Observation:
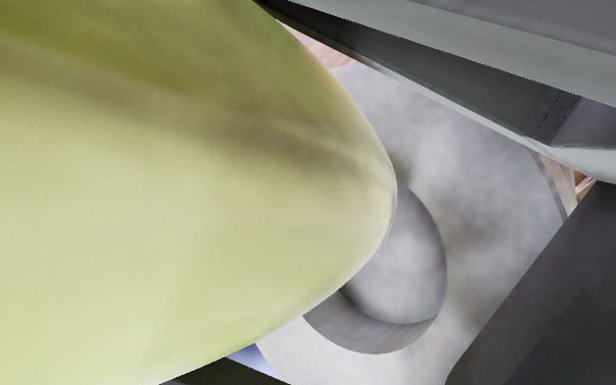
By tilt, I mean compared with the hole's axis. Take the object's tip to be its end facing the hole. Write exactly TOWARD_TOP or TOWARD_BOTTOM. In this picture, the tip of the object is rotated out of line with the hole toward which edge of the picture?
TOWARD_BOTTOM
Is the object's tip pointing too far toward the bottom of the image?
Yes
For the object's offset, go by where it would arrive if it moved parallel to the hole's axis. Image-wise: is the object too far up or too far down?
Too far up
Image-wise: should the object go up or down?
Down
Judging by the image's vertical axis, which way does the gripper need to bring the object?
Down
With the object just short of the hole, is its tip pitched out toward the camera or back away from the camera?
Back away from the camera
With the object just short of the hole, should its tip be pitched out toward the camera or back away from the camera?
Out toward the camera
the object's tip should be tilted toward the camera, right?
yes
